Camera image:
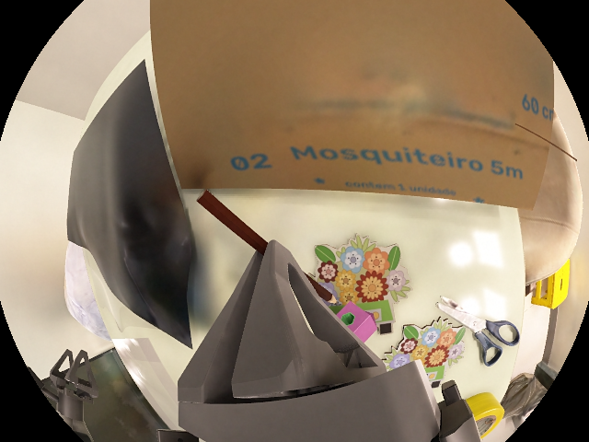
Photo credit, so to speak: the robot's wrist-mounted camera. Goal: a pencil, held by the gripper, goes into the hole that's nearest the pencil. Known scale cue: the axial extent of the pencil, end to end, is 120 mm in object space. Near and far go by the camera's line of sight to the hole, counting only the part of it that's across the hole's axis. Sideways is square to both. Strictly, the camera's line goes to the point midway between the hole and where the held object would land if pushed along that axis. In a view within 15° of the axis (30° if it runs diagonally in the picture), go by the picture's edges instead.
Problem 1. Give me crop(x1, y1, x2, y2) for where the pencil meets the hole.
crop(290, 250, 390, 350)
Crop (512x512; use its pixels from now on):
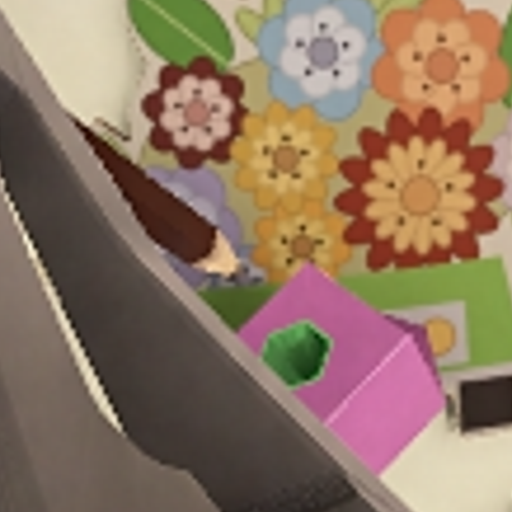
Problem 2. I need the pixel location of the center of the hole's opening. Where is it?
(293, 356)
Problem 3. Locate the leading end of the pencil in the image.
(244, 275)
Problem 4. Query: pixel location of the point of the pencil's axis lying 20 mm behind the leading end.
(174, 225)
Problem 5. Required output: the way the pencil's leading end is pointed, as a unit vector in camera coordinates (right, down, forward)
[0.60, 0.61, 0.52]
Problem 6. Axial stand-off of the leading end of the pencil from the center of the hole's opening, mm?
20.8 mm
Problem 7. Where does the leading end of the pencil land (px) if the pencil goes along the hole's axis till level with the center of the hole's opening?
(287, 336)
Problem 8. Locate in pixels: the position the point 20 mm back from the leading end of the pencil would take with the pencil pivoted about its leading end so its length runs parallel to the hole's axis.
(192, 204)
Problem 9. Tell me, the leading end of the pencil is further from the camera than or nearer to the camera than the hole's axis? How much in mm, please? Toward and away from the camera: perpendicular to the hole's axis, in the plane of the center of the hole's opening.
further, 3.9 mm
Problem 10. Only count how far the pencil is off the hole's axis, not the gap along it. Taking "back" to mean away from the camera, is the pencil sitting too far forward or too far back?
too far back
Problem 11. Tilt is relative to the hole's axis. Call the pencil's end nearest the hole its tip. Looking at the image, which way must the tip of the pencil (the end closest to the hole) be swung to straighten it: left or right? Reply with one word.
left
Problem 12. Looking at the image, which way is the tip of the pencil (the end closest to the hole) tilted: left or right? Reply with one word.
right
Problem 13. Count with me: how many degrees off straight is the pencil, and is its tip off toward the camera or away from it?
3 degrees, away from the camera.
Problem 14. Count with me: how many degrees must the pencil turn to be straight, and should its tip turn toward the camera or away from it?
3 degrees, toward the camera.
